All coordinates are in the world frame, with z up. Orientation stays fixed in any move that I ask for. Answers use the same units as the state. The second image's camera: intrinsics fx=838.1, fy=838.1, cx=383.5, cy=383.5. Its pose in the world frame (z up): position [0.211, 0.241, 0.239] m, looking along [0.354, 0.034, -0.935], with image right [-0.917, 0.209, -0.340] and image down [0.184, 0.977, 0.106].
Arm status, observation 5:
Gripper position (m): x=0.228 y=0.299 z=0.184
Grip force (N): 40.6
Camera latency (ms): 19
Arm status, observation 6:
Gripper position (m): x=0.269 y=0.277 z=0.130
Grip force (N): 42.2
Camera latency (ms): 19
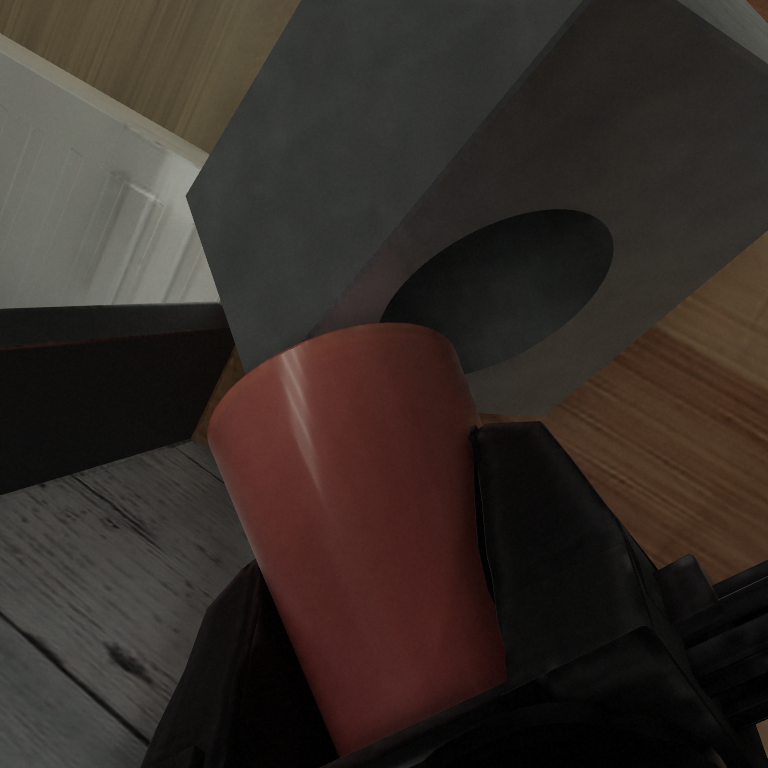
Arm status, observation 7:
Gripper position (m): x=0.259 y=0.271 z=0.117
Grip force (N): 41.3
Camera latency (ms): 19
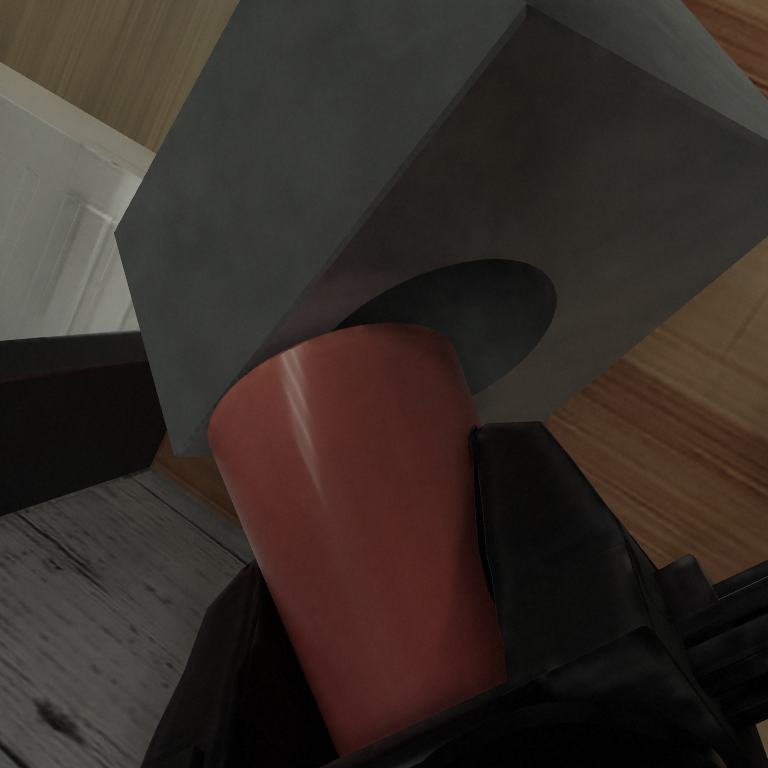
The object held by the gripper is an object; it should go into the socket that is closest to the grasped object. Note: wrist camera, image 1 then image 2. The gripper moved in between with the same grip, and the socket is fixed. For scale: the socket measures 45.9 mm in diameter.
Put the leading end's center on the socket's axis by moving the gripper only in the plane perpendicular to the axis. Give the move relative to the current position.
x=-0.016 y=-0.002 z=-0.009
